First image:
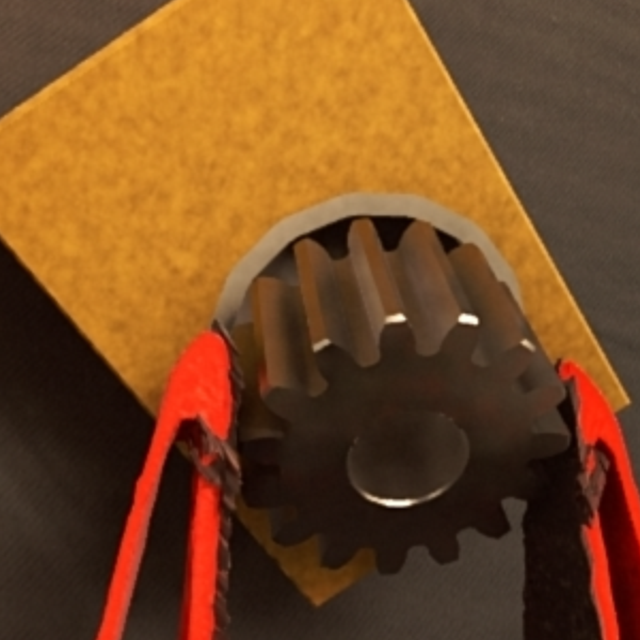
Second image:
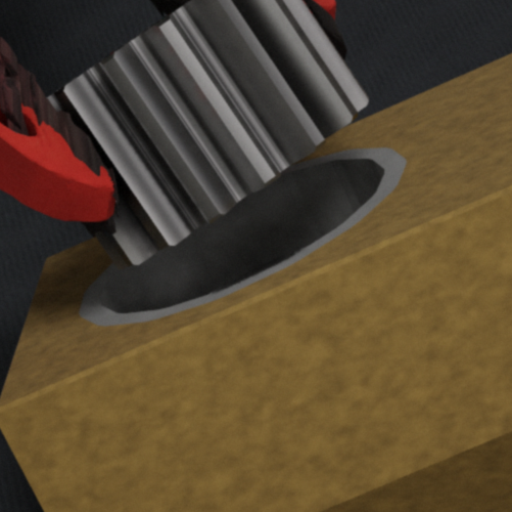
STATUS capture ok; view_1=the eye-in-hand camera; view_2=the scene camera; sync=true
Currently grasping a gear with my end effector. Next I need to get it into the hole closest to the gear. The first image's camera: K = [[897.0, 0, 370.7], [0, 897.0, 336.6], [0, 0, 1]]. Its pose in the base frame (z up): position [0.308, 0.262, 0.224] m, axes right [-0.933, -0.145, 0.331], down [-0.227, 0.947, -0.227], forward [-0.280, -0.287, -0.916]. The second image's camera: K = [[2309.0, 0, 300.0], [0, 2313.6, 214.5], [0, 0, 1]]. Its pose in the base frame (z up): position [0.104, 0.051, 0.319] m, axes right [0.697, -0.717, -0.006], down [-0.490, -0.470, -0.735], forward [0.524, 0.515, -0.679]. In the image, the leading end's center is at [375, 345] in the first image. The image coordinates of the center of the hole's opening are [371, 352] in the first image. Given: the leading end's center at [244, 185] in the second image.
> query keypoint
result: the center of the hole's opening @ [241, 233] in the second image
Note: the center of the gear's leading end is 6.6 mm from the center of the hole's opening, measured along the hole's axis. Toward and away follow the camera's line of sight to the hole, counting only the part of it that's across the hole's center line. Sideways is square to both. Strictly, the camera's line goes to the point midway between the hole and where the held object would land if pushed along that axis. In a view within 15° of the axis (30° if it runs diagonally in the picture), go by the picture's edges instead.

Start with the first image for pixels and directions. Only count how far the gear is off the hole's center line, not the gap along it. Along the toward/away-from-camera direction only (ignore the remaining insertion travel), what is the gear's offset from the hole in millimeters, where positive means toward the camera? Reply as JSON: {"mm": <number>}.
{"mm": 3.7}

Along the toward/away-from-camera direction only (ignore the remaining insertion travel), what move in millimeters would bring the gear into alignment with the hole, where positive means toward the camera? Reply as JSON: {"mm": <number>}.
{"mm": -3.7}

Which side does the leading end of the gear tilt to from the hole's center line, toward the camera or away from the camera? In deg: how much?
Toward, 11 degrees

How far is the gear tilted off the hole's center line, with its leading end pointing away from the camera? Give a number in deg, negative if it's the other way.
-11

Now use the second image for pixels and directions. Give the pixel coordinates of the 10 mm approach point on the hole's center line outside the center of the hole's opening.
[211, 171]

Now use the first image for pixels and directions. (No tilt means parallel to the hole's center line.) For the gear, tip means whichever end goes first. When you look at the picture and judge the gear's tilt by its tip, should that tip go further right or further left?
The tip should go further left.

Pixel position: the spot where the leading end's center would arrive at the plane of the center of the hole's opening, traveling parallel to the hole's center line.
[367, 330]

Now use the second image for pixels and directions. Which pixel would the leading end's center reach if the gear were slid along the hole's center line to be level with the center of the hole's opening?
[264, 225]

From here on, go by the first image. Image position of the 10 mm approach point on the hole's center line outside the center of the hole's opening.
[384, 377]

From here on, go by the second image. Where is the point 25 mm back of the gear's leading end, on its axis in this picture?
[144, 36]

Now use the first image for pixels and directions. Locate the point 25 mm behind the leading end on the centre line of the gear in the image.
[407, 456]

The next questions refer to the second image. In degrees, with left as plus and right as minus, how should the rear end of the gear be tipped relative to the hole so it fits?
-8°

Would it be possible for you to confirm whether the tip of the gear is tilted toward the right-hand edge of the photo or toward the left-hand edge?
It is tilted toward the right-hand edge.

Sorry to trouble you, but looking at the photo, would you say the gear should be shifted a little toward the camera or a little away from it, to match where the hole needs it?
away

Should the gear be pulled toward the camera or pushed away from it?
pushed
